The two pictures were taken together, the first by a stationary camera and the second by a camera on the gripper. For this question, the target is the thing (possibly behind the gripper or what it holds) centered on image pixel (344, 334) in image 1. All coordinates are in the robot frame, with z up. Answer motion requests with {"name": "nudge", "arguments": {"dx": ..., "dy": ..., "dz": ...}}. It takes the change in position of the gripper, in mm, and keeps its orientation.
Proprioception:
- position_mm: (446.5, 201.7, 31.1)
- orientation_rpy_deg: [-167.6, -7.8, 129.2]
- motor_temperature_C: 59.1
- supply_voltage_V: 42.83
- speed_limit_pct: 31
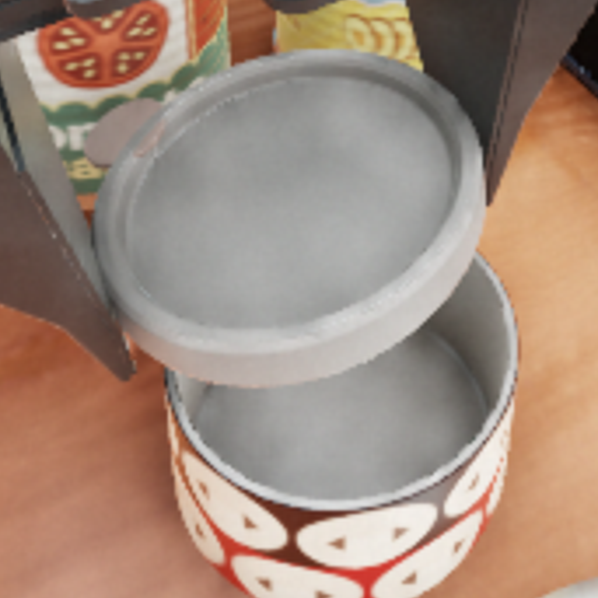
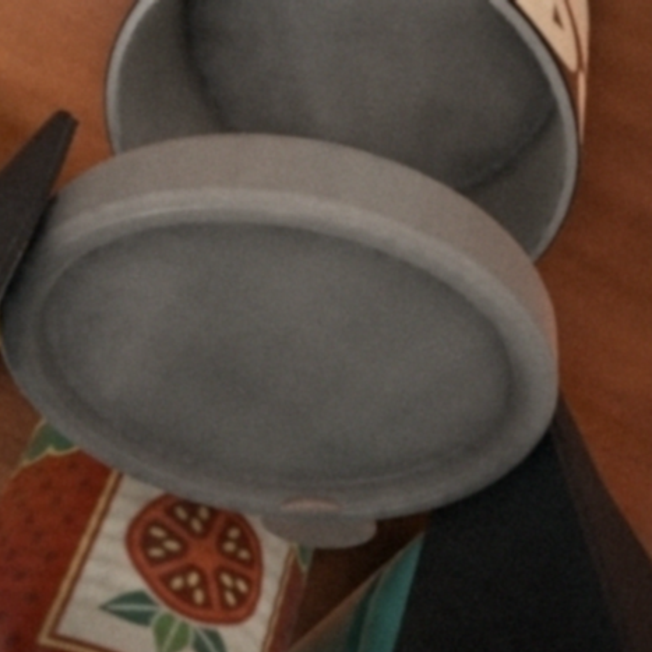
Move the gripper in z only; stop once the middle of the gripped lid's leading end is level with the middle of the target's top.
{"name": "nudge", "arguments": {"dx": 0.0, "dy": 0.0, "dz": -20.8}}
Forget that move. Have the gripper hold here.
{"name": "nudge", "arguments": {"dx": 0.0, "dy": 0.0, "dz": 0.0}}
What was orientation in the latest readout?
[-167.6, -7.8, 129.2]
